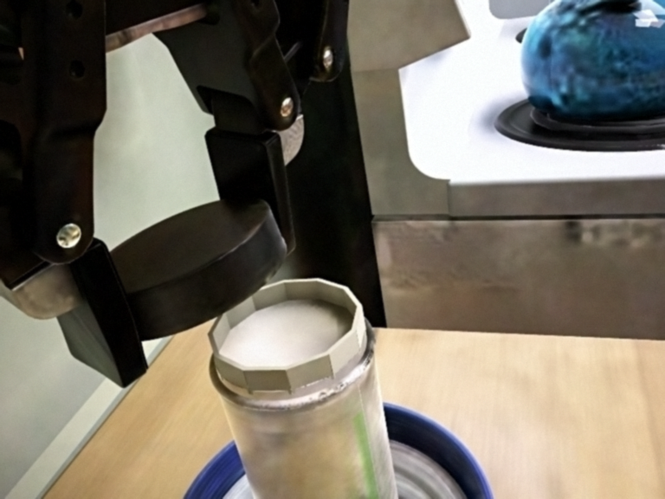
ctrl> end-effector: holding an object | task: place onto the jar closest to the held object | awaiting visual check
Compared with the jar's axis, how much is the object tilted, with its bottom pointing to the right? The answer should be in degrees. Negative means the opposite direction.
+9
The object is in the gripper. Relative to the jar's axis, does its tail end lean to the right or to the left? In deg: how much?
9° left
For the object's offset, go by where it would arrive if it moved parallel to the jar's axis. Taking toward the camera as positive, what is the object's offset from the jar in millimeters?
2.2 mm
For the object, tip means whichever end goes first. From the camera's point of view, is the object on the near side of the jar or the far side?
The near side.
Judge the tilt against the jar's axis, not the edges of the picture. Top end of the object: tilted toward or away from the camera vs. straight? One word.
away
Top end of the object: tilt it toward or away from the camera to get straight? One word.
toward
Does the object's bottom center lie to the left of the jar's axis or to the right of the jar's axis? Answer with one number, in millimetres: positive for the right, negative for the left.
-20.1
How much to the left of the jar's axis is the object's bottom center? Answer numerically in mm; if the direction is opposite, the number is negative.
+20.1
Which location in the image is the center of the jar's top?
(285,319)
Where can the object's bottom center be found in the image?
(196,282)
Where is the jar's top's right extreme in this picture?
(358,297)
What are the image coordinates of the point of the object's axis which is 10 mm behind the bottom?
(179,249)
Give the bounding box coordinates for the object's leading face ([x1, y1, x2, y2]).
[103, 233, 287, 342]
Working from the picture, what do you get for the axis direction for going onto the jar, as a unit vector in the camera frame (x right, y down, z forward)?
[0.16, 0.87, 0.47]
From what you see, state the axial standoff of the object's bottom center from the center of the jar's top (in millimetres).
20.3
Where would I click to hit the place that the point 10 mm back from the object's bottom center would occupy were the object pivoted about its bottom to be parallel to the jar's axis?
(185,248)
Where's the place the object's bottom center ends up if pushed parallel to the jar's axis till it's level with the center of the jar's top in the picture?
(216,344)
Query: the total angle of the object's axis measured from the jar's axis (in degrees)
10
